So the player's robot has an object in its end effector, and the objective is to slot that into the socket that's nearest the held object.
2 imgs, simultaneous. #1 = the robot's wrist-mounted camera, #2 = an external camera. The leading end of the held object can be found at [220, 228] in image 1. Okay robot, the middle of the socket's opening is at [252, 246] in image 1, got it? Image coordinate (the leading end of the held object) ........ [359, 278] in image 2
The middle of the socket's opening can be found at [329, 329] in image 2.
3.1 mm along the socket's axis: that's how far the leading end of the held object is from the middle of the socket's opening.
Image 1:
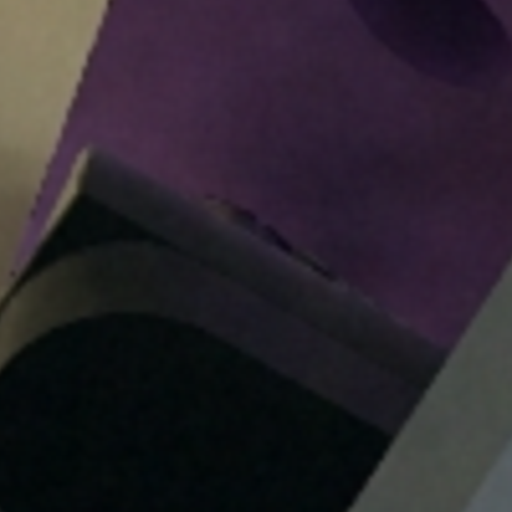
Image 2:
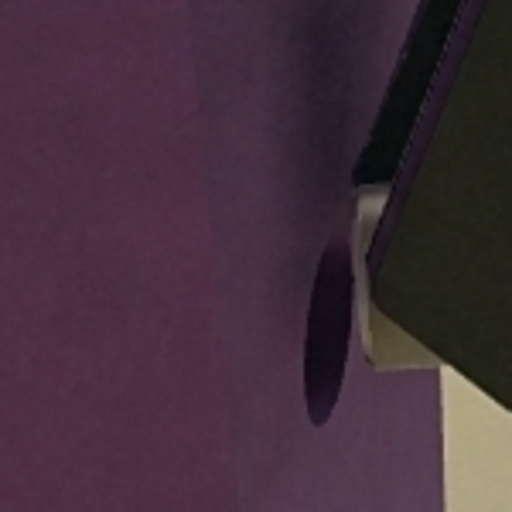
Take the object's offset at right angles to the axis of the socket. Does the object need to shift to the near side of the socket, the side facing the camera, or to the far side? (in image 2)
far
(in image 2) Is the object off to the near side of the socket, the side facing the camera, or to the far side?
near
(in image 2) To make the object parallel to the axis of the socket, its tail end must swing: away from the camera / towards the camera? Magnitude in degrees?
Towards, 10°
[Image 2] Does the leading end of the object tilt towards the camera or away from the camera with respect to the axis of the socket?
Towards
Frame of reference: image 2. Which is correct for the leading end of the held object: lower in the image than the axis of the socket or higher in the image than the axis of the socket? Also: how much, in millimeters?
Higher, 3.5 mm
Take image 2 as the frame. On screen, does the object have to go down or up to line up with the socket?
Down
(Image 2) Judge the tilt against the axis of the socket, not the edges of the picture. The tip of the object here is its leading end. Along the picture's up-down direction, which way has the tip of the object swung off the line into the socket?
Downward
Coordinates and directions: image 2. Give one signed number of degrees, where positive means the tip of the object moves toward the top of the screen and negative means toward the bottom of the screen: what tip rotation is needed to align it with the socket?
10
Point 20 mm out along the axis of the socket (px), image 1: [118, 424]
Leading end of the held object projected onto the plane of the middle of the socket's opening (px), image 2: [311, 273]
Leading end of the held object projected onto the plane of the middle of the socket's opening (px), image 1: [240, 201]
